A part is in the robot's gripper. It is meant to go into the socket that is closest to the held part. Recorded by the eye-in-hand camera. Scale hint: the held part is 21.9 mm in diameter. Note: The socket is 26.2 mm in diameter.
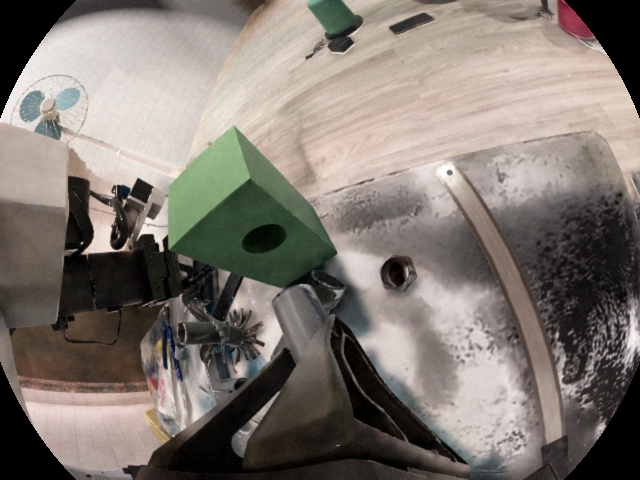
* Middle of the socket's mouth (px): [264, 239]
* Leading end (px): [292, 295]
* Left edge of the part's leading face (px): [271, 303]
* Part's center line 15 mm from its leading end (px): [303, 321]
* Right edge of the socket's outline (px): [286, 231]
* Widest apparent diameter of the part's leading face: 44 px
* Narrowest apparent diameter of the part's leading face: 20 px
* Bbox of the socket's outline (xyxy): [242, 224, 286, 253]
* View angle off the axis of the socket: 56°
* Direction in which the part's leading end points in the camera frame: [-0.41, -0.70, 0.58]
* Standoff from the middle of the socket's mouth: 36 mm
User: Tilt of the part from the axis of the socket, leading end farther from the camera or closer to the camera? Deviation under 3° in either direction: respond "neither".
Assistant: Farther
